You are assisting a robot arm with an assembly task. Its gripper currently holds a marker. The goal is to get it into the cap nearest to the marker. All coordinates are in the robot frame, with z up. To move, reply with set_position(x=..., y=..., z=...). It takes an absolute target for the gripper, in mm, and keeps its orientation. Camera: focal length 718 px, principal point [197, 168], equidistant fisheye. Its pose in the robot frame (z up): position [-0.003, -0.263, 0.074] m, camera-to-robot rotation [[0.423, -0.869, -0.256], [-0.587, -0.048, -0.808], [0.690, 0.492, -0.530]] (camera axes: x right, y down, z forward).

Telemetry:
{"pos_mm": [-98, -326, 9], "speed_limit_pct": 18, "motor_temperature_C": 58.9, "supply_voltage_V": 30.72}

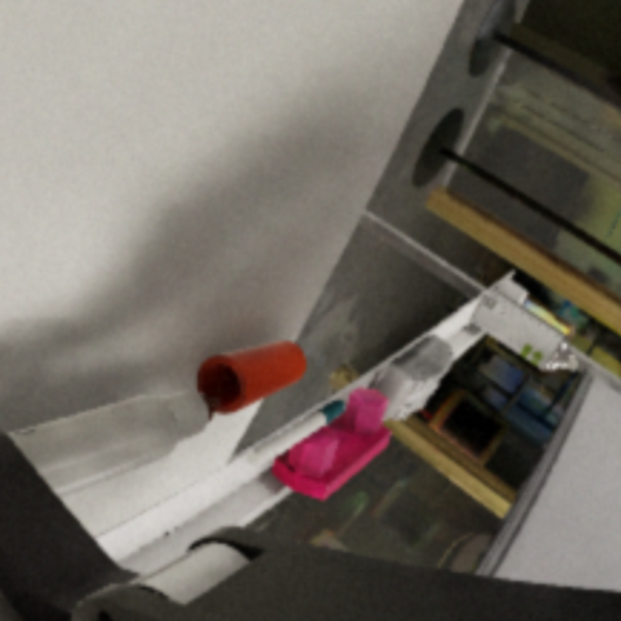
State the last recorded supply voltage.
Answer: 30.72 V

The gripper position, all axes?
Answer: [-98, -326, 9]
